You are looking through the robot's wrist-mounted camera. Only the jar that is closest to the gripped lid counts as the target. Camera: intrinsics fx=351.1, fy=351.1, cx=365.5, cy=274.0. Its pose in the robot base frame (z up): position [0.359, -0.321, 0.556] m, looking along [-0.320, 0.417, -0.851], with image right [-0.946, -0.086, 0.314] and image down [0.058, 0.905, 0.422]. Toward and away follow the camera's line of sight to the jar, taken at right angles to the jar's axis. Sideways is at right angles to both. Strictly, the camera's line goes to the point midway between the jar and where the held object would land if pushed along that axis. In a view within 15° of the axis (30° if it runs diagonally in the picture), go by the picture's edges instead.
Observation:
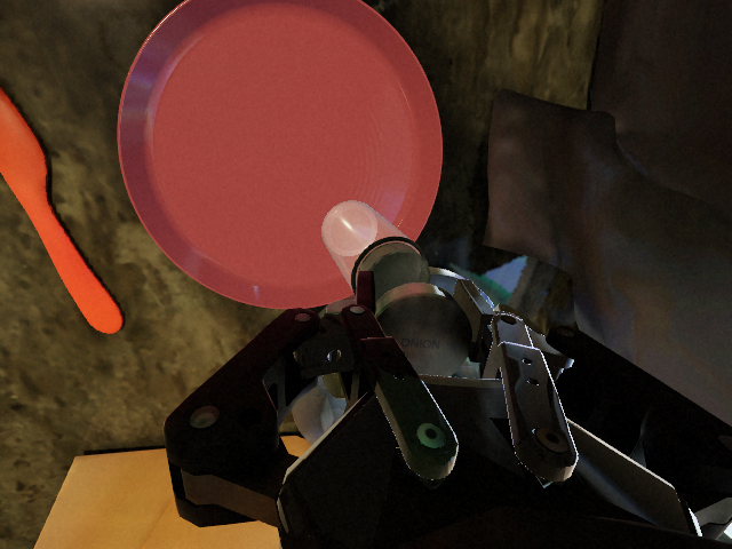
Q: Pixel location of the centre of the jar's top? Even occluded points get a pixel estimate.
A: (397, 283)
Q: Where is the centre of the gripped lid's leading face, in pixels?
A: (415, 328)
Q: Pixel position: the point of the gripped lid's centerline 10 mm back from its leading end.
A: (419, 339)
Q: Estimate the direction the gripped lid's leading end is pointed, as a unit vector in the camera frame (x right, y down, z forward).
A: [-0.03, -0.31, 0.95]
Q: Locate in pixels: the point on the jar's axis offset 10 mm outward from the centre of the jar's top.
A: (405, 292)
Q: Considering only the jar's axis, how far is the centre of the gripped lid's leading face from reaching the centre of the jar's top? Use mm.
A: 30 mm
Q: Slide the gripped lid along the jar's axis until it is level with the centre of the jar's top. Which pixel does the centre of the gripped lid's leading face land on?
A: (390, 296)
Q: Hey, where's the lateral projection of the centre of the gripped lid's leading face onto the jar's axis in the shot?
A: (424, 313)
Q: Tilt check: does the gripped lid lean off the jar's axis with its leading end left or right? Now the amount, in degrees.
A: 8° right
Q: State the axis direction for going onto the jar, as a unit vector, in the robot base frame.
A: [0.00, 0.00, -1.00]
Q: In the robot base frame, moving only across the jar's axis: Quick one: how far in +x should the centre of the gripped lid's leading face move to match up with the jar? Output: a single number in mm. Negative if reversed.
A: -3
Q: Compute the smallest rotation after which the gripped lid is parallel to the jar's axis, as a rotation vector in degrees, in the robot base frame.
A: [-7, -17, 0]
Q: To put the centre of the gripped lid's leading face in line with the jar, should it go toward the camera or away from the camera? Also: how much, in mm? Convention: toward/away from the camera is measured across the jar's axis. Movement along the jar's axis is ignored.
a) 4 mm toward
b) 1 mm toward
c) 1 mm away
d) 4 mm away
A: a
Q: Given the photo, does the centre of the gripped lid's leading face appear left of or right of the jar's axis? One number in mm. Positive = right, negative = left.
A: -7
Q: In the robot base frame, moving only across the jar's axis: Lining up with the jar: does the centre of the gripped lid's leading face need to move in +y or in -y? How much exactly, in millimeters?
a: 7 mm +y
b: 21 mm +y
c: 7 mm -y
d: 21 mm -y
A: c
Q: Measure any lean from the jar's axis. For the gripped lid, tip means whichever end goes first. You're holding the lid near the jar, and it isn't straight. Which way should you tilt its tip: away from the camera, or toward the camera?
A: toward
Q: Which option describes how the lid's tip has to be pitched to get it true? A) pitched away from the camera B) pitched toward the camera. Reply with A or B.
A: B
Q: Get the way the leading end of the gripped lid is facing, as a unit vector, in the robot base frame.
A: [-0.29, 0.11, -0.95]
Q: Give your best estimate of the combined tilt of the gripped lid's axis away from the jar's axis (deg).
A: 18
